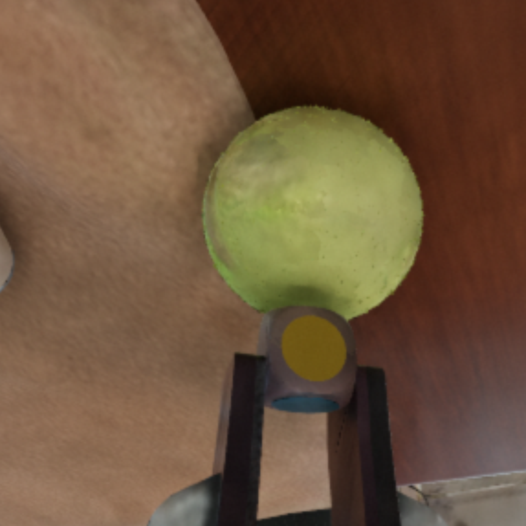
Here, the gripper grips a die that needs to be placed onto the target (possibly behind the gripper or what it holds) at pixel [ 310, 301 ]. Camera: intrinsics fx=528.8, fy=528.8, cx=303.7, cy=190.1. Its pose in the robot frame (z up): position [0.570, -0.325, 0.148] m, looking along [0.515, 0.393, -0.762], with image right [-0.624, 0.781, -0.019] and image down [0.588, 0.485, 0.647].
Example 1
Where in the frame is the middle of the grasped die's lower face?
(302, 319)
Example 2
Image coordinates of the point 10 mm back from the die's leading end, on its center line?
(302, 361)
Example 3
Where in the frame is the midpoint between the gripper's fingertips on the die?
(300, 373)
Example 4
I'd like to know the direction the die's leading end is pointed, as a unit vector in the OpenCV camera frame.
[0.02, -0.82, 0.57]
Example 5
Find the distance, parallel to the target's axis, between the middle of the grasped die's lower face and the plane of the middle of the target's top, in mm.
7.5 mm
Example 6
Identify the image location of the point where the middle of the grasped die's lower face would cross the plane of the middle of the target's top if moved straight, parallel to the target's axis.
(303, 295)
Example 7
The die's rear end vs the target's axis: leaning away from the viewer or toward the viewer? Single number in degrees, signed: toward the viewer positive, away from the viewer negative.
-15
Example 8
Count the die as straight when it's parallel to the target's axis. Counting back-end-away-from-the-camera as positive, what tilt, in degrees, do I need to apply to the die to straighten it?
-15 degrees
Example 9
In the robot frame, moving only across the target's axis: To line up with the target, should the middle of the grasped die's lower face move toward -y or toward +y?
+y
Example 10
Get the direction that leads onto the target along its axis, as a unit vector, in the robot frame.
[0.00, 0.00, -1.00]
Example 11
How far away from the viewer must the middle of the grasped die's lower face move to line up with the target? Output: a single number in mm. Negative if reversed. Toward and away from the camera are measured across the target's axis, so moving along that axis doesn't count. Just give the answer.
2.7
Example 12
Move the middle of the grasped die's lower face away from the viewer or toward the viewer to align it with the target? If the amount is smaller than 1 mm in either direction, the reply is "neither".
Away
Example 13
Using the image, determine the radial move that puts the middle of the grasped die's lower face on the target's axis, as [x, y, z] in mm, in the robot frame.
[1.0, 3.1, 0.0]
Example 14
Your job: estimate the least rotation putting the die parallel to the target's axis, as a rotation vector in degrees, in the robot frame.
[9, -11, 0]
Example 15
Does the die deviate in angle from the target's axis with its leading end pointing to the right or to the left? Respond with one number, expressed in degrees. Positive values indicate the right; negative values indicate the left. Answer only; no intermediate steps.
0
